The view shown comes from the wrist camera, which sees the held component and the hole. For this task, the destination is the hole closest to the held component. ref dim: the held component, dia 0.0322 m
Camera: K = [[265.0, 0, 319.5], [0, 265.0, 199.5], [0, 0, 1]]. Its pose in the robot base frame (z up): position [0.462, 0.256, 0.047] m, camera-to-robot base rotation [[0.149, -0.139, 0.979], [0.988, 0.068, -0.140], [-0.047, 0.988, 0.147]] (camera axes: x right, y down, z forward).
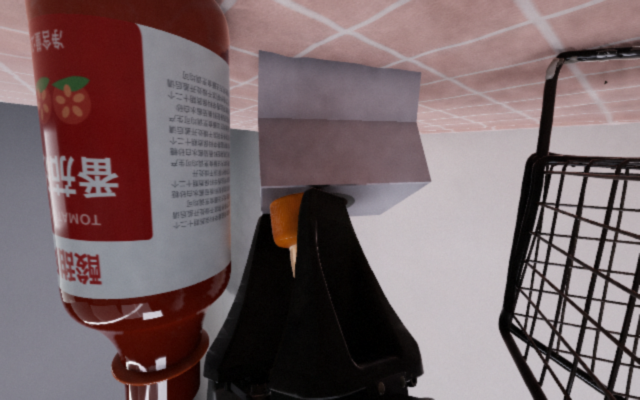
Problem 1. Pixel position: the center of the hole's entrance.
x=315, y=206

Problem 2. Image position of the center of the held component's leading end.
x=301, y=203

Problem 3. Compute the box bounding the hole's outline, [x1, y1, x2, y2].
[282, 195, 347, 215]

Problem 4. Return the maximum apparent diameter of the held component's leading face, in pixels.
63 px

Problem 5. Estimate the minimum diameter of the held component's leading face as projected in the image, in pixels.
20 px

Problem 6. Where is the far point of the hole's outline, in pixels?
x=315, y=214

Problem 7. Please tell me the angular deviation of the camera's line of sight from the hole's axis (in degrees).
74°

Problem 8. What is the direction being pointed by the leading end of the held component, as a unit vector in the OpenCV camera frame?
[-0.13, -0.94, 0.31]

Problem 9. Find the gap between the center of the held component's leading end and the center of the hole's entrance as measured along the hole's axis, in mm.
1.0 mm

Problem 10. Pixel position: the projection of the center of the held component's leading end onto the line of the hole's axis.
x=315, y=208

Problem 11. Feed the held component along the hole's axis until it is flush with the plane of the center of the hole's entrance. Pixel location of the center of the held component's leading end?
x=301, y=201

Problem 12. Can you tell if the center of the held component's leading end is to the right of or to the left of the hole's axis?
left

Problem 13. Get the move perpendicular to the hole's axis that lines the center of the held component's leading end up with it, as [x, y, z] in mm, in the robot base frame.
[11.8, 5.4, 4.2]

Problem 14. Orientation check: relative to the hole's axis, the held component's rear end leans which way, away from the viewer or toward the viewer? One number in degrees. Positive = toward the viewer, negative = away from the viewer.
+1

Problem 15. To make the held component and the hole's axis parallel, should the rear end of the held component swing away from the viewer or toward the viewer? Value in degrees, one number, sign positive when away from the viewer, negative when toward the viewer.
+1

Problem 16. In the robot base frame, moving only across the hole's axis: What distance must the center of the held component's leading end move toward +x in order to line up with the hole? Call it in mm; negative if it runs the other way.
+11.8

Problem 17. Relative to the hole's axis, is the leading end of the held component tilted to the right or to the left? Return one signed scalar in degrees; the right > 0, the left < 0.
-1

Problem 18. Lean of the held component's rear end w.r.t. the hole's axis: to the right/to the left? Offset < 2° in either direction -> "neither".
neither

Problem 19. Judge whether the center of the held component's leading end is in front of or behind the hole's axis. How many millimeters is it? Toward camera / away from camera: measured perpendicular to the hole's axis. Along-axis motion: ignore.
in front, 11.7 mm

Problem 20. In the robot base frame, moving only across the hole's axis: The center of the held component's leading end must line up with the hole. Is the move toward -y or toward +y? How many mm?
+y, 5.4 mm

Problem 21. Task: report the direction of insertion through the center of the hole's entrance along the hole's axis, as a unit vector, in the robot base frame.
[0.41, -0.21, -0.89]
